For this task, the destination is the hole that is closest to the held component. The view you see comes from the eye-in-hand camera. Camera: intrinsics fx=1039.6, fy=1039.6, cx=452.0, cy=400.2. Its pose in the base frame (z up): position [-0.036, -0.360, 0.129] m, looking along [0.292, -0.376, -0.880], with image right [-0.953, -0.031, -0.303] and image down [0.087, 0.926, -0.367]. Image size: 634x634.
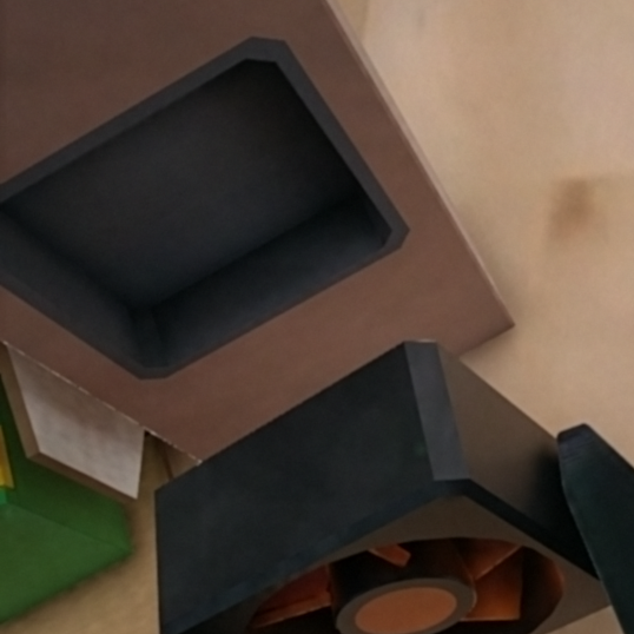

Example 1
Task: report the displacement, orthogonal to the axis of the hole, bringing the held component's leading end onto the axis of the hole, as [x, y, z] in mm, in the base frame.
[6.8, 3.1, 13.0]
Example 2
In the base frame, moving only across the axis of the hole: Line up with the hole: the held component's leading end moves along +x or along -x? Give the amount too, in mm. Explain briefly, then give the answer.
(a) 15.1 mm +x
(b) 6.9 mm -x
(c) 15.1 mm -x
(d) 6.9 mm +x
Move right ≈ -10.7 mm, along [-0.88, -0.40, -0.27]
Move to the far side ≈ -10.5 mm, along [0.24, 0.11, -0.96]
x: -10.7 × -0.88 + -10.5 × 0.24 = 6.9 mm
Answer: d
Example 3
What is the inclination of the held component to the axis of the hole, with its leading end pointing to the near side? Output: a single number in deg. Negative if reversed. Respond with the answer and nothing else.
-7
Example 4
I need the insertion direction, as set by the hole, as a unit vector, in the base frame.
[0.42, -0.91, 0.00]
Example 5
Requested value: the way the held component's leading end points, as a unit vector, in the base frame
[0.29, -0.94, -0.16]
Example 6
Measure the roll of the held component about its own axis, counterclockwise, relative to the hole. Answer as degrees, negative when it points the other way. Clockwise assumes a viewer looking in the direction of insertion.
+13
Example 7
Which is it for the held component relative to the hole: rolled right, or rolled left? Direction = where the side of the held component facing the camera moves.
left
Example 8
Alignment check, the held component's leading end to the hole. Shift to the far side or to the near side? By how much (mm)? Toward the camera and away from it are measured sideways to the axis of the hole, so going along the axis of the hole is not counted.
near side, 10.5 mm
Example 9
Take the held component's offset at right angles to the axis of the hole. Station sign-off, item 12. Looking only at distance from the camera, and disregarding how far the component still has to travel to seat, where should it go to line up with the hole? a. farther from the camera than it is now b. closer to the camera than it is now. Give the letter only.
b
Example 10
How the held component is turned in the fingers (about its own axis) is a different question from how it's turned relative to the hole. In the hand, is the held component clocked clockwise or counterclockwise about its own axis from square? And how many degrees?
counterclockwise, 10 deg
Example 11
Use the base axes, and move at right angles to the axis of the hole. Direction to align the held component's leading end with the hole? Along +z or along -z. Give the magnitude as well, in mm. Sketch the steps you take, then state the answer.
Move right ≈ -10.7 mm, along [-0.88, -0.40, -0.27]
Move to the far side ≈ -10.5 mm, along [0.24, 0.11, -0.96]
z: -10.7 × -0.27 + -10.5 × -0.96 = 13.0 mm
Answer: +z, 13.0 mm
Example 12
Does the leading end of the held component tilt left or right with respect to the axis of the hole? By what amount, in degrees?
right, 10 deg
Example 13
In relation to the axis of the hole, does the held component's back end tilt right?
no
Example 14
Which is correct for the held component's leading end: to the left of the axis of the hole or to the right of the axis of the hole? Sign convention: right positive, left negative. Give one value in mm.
+10.7
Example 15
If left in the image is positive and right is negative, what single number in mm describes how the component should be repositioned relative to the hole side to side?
+10.7 mm
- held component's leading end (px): [381, 477]
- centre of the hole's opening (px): [201, 235]
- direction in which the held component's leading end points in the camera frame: [-0.20, -0.79, 0.58]
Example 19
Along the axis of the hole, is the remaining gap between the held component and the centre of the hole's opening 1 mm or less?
no
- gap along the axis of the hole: 38.1 mm
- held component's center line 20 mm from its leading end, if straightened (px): [438, 618]
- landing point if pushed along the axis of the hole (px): [291, 256]
